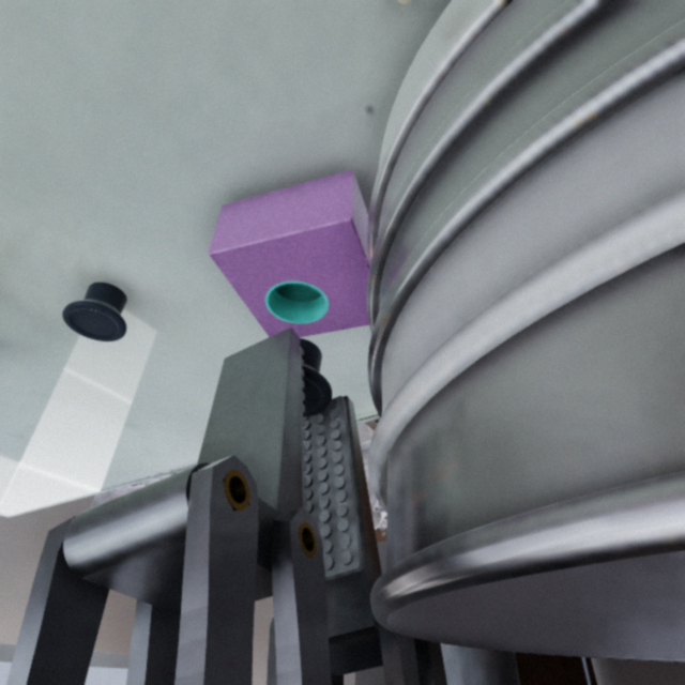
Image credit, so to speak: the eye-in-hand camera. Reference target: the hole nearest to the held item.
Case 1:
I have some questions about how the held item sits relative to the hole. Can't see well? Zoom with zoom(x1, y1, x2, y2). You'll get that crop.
zoom(200, 270, 360, 430)
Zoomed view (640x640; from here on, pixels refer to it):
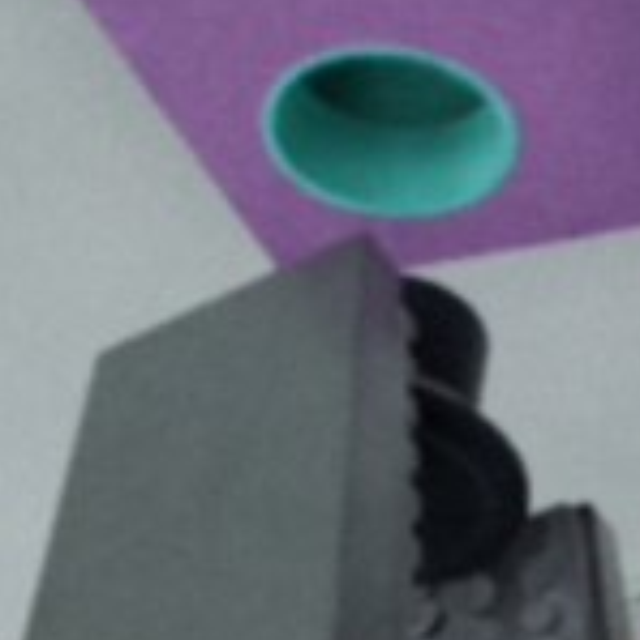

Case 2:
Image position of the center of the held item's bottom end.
(391, 338)

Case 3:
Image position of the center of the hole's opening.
(388, 135)

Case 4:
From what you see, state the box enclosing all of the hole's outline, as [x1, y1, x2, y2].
[272, 54, 503, 208]

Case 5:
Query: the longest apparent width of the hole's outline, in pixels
232 px

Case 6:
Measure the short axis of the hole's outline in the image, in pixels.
152 px

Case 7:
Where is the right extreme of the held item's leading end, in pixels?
(489, 351)

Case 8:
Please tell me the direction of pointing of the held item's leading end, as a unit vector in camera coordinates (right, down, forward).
[0.05, -0.72, 0.69]

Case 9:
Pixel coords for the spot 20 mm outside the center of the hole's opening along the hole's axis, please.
(366, 313)

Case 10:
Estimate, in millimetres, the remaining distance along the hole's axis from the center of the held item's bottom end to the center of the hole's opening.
22.2 mm

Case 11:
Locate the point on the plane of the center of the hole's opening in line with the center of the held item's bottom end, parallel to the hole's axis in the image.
(413, 137)

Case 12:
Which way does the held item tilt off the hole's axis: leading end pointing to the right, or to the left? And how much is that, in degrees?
Right, 2°

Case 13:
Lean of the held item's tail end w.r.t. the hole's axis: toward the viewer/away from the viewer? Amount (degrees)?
Toward, 6°

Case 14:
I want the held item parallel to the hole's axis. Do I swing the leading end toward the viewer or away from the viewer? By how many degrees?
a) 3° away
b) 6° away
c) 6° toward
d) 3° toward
c
